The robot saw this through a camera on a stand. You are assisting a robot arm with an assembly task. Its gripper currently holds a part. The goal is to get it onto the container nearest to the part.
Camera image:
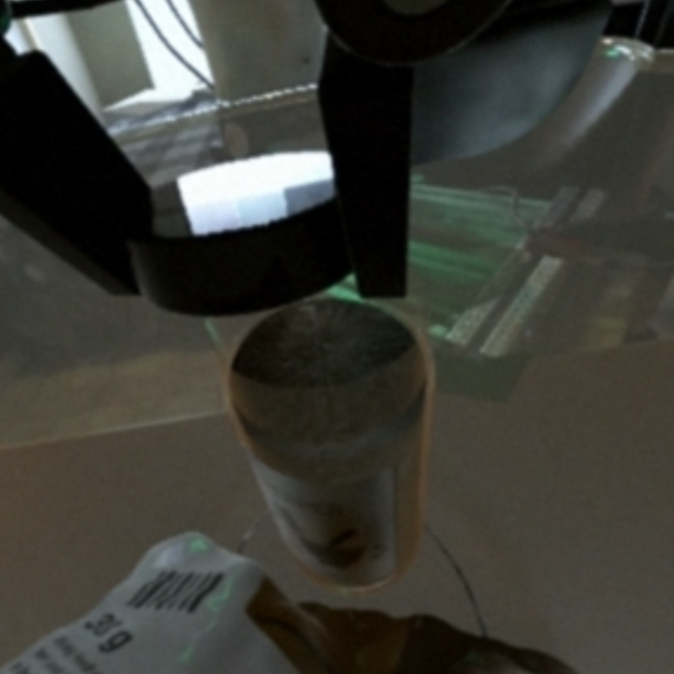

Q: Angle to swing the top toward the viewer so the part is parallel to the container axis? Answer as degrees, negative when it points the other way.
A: 5

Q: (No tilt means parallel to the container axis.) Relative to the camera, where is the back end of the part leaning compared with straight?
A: Away from the camera

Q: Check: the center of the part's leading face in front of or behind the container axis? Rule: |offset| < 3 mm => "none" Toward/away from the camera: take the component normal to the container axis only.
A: behind

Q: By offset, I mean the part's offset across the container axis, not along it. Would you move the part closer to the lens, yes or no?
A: Yes

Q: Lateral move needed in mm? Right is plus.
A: 8 mm
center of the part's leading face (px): [254, 249]
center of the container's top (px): [320, 353]
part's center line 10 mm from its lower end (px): [243, 199]
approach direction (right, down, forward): [0.20, 0.80, 0.57]
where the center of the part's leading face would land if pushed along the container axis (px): [276, 330]
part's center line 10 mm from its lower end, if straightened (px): [242, 201]
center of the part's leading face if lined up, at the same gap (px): [305, 265]
